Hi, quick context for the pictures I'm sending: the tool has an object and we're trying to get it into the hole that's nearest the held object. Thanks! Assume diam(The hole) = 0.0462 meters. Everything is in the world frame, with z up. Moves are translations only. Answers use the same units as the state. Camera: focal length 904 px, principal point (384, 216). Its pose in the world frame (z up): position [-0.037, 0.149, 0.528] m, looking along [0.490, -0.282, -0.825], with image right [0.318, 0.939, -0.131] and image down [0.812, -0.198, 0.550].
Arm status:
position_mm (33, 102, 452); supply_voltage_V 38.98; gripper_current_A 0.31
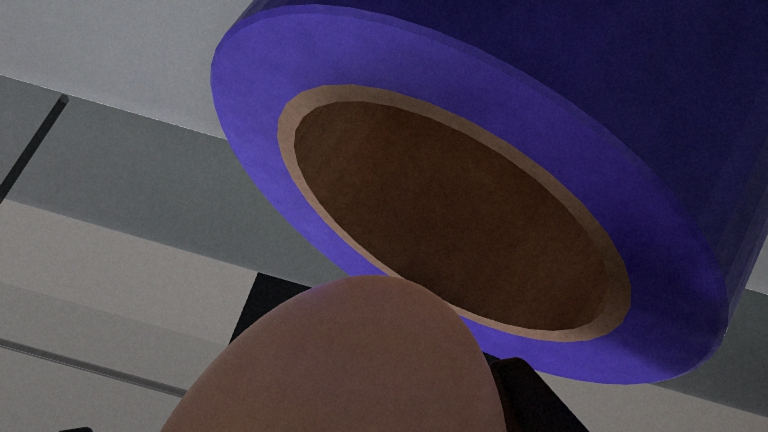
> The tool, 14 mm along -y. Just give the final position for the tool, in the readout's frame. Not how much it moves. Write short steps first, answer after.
Now at (33, 102, 452)
Move by (0, -14, 0)
x: 33 + 0 = 33
y: 102 - 14 = 88
z: 452 + 0 = 452
=> (33, 88, 452)
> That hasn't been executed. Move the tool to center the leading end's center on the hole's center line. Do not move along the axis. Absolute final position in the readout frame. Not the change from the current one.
(32, 102, 452)
